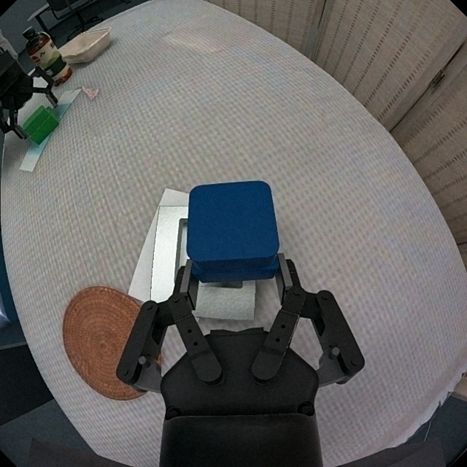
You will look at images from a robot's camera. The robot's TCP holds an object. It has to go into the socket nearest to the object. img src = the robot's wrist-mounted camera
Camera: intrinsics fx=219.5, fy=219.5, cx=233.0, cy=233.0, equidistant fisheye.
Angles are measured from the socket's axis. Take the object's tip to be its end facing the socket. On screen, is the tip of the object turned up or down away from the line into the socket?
down
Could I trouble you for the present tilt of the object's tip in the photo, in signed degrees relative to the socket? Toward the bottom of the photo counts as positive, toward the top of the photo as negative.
+13°
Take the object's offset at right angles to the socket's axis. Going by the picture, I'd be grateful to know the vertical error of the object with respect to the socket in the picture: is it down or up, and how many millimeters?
Up, 3.1 mm
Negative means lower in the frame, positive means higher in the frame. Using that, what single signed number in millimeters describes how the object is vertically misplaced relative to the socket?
+3.1 mm
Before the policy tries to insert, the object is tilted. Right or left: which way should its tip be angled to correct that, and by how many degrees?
Left, 2 degrees
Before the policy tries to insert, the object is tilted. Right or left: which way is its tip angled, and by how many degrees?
Right, 2 degrees
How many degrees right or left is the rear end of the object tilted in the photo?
2° left.
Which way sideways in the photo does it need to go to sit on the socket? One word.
left
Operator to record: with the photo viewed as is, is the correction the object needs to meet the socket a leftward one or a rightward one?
Leftward
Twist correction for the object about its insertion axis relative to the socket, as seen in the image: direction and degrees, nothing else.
clockwise 6°
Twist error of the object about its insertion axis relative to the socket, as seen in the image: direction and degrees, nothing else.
counterclockwise 6°
